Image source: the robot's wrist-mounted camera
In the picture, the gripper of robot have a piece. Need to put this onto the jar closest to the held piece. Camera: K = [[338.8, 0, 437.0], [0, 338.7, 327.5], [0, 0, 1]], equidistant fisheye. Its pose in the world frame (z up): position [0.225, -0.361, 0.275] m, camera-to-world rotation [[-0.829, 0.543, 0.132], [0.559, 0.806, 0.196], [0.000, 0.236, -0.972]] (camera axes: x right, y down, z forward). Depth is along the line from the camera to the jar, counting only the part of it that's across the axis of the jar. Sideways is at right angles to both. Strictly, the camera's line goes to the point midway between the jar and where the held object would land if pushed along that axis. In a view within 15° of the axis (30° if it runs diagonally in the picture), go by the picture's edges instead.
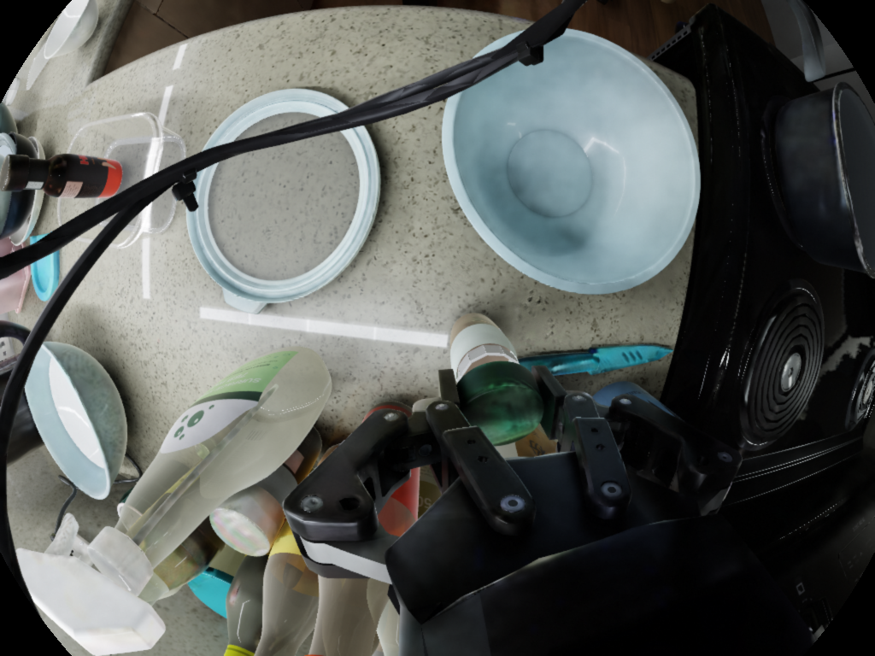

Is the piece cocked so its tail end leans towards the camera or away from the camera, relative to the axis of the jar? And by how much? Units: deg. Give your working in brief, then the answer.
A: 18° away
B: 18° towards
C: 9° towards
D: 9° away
Leading end at (495, 393)
10 mm back along its center line: (498, 408)
If it were straight, that would be at (498, 402)
The difference has a component of 5.9 px away from the camera
At about 1.88 px/mm, that's 5.9 / 1.88 = 3.1 mm
Its tail end leans asin(3.1 / 10) = 18° that way, so its leading end points towards the camera
So: A
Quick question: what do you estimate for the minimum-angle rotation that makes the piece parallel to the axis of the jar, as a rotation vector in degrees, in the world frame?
[17, -9, 0]
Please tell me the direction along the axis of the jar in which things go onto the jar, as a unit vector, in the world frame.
[0.00, 0.00, -1.00]
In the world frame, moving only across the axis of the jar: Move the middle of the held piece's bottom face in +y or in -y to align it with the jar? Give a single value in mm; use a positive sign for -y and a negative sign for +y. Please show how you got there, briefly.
Move right ≈ 0.3 mm, along [-0.98, 0.21, 0.00]
Move away from the camera ≈ 2.0 mm, along [0.21, 0.98, 0.00]
y: 0.3 × 0.21 + 2.0 × 0.98 = 2.0 mm
So: -2.0
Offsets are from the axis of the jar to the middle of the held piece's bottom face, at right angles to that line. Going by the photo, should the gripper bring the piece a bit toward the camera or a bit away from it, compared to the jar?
A bit away from the camera, 2.0 mm.
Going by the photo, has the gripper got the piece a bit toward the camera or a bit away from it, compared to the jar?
A bit toward the camera, 2.0 mm.
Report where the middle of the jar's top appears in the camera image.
(492, 384)
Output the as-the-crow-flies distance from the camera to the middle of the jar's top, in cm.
18.1 cm
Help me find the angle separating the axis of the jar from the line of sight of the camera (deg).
25
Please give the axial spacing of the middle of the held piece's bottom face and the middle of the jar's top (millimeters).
15.2
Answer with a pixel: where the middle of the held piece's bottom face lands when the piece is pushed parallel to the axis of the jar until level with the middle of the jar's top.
(490, 381)
